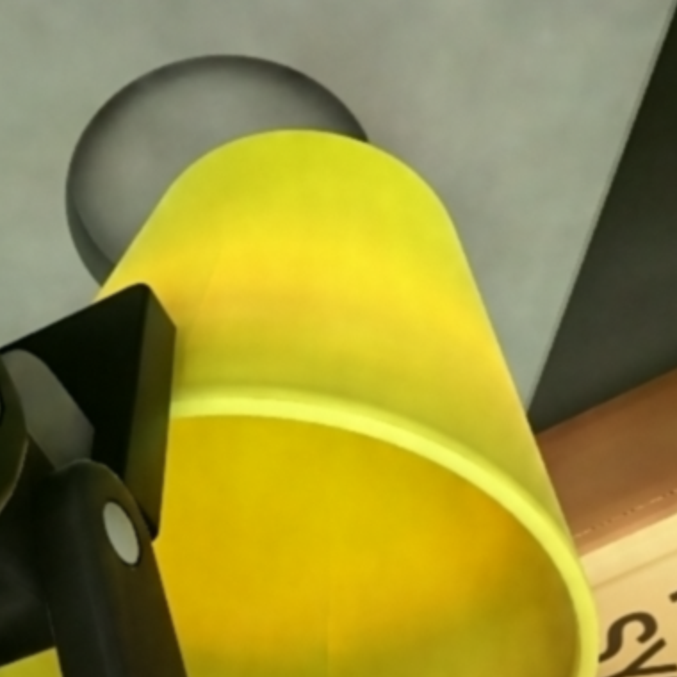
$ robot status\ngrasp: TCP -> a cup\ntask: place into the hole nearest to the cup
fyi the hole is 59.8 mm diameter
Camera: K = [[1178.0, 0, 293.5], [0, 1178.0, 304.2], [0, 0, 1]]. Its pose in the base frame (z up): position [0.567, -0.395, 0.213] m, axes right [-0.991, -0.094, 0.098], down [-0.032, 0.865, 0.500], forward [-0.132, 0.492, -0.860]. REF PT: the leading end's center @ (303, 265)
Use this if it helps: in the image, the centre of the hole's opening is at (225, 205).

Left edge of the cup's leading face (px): (152, 276)
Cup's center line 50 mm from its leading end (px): (280, 452)
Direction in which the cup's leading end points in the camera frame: [0.07, -0.56, 0.82]
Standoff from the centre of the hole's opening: 19.0 mm
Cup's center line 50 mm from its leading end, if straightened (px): (340, 431)
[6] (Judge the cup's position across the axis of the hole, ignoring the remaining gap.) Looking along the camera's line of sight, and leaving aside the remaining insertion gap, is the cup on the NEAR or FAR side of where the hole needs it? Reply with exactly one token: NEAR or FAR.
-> FAR
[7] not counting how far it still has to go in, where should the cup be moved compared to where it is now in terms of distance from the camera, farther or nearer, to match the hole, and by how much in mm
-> nearer, 5.3 mm
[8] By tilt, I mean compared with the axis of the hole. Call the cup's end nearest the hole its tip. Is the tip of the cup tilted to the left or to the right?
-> The tip is tilted to the right.
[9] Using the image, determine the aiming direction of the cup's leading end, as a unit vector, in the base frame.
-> [-0.16, -0.09, -0.98]
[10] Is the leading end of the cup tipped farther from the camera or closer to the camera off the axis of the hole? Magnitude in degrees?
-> Closer, 2.8°
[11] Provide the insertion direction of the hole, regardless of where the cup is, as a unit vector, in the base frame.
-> [0.00, 0.00, -1.00]
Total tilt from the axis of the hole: 10.7°
